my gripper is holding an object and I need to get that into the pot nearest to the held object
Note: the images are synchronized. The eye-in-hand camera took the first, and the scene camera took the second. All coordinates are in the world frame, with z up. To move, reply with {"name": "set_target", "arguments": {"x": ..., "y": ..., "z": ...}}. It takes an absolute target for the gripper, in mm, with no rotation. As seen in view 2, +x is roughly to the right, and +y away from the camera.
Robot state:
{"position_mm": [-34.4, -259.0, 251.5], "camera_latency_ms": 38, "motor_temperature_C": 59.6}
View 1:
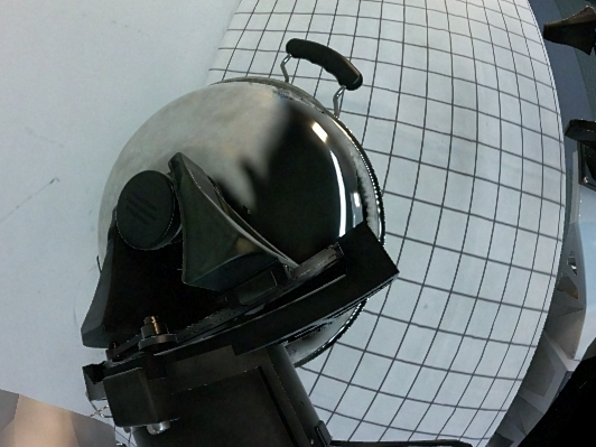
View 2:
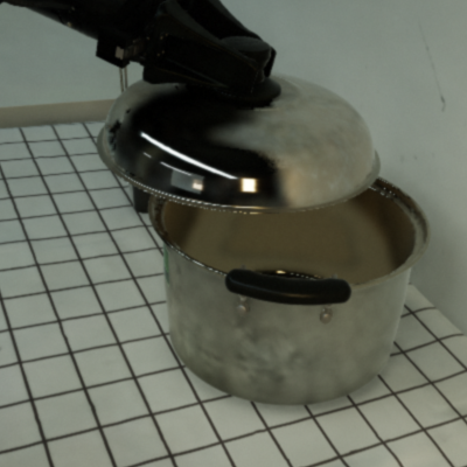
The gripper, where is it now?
[-34.4, -259.0, 251.5]
